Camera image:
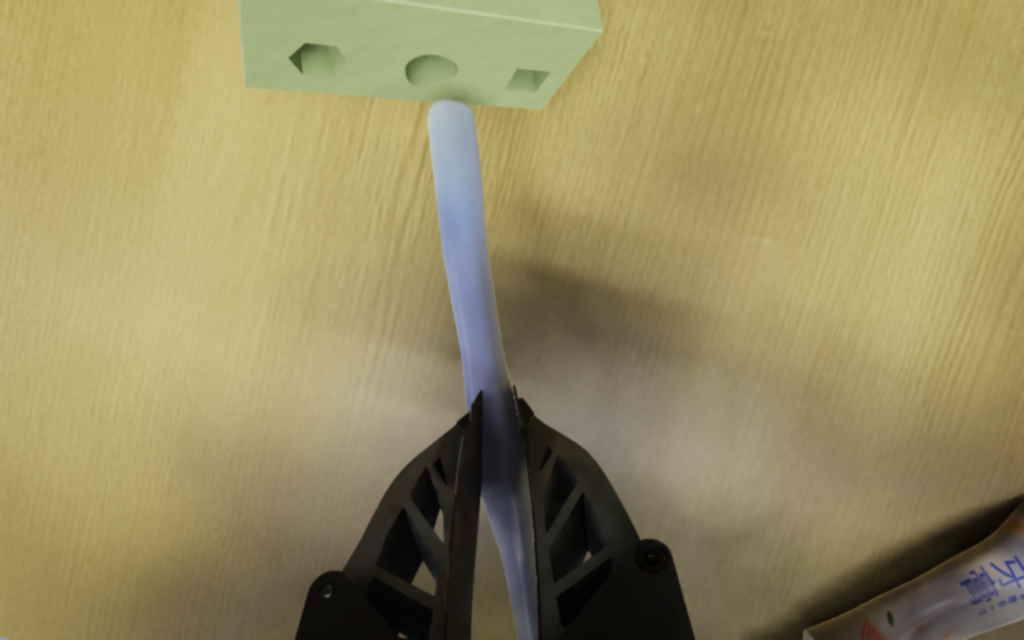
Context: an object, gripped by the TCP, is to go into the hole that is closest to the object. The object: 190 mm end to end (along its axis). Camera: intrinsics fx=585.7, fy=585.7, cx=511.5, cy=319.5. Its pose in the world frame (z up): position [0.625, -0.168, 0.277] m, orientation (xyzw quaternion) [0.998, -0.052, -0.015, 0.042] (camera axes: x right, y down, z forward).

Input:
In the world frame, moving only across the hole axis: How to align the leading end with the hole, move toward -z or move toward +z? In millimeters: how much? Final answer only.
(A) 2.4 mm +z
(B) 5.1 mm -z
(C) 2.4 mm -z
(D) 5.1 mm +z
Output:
B
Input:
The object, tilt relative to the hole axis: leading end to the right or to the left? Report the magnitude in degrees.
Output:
0°
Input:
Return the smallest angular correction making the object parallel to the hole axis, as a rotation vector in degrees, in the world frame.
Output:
[1, 0, 0]
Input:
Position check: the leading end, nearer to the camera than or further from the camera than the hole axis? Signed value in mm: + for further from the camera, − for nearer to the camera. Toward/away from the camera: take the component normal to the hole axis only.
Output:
-5.7
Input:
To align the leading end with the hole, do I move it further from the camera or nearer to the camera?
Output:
further
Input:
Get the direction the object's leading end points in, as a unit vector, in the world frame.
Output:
[-0.05, 0.96, -0.26]
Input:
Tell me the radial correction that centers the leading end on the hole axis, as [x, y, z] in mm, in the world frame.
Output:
[-4.3, -1.6, -5.1]
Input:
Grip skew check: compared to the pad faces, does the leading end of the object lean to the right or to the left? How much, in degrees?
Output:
left, 2°
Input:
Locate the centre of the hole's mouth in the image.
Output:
[430, 71]
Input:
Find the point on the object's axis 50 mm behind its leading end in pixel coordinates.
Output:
[469, 263]
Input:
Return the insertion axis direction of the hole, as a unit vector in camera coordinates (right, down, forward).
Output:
[-0.15, -0.97, 0.17]
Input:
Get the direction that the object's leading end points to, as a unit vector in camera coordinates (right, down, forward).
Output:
[-0.14, -0.97, 0.18]
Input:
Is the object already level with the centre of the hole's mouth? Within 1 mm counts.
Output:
no
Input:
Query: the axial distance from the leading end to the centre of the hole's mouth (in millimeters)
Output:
16.4 mm
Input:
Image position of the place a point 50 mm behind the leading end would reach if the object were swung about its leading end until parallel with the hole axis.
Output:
[470, 263]
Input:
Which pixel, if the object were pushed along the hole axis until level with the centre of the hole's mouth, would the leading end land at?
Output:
[440, 59]
